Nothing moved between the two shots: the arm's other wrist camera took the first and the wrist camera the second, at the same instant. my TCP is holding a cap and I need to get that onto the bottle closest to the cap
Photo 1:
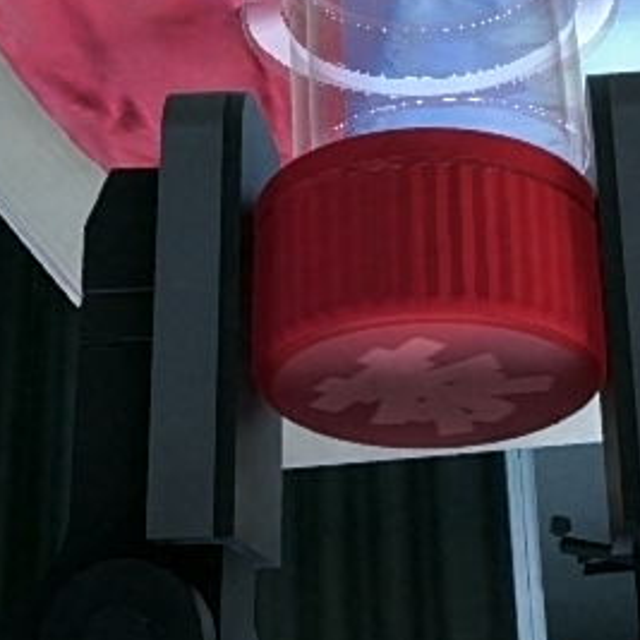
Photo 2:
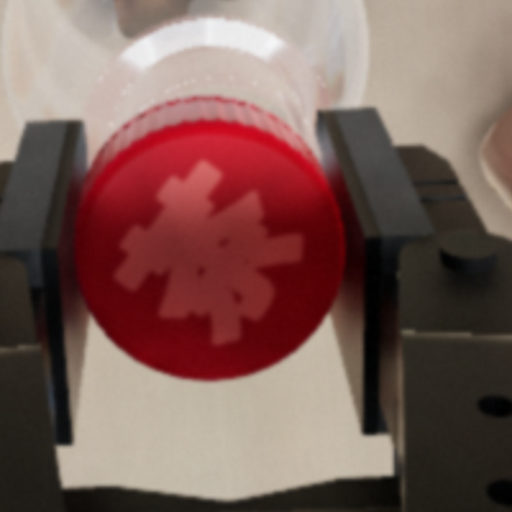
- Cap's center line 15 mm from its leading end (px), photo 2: (208, 254)
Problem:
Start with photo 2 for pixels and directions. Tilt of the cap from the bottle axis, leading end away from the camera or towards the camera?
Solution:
Away
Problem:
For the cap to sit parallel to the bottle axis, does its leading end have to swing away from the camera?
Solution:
No
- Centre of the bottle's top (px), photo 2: (217, 176)
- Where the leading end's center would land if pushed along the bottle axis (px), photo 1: (425, 193)
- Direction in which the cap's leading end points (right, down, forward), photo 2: [0.01, -0.19, 0.98]
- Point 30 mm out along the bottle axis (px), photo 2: (241, 275)
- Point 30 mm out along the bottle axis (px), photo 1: (468, 523)
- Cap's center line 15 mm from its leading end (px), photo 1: (430, 378)
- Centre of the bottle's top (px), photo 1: (443, 170)
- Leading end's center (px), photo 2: (204, 217)
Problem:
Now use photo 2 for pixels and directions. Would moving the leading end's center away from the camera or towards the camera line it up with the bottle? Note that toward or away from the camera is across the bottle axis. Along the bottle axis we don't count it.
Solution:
Towards
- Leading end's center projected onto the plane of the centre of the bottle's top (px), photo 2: (203, 211)
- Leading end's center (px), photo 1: (427, 217)
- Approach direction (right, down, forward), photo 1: [-0.07, -0.92, 0.39]
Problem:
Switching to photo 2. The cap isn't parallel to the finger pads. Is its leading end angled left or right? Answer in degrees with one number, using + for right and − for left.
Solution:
0
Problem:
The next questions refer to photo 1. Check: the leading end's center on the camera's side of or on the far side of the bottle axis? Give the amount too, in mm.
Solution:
Far side, 4 mm
